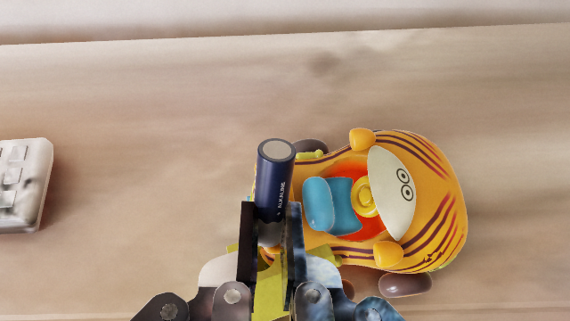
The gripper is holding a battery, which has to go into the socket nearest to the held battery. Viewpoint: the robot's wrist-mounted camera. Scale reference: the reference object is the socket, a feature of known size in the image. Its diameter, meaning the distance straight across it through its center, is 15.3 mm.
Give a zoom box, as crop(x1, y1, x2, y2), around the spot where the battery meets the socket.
crop(160, 100, 360, 300)
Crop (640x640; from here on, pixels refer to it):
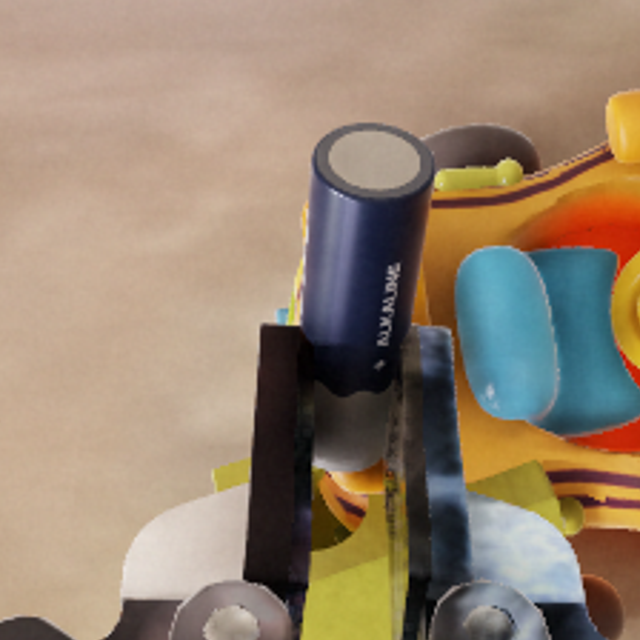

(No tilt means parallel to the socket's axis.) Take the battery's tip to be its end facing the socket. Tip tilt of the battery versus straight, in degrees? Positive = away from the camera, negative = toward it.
+8°

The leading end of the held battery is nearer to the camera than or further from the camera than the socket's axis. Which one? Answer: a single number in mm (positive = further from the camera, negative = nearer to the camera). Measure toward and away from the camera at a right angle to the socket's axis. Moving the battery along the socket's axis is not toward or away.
-9

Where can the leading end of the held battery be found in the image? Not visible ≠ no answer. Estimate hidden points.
(340, 437)

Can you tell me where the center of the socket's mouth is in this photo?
(319, 508)

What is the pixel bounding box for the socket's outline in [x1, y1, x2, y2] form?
[272, 468, 367, 551]

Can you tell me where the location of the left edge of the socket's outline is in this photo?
(273, 527)

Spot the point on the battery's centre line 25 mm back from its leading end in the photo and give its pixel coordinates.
(355, 314)

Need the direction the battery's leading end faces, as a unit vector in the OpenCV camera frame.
[-0.11, 0.75, 0.65]

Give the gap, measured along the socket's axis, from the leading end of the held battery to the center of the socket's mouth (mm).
24

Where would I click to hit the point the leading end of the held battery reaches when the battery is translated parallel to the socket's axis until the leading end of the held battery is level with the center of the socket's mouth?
(376, 537)
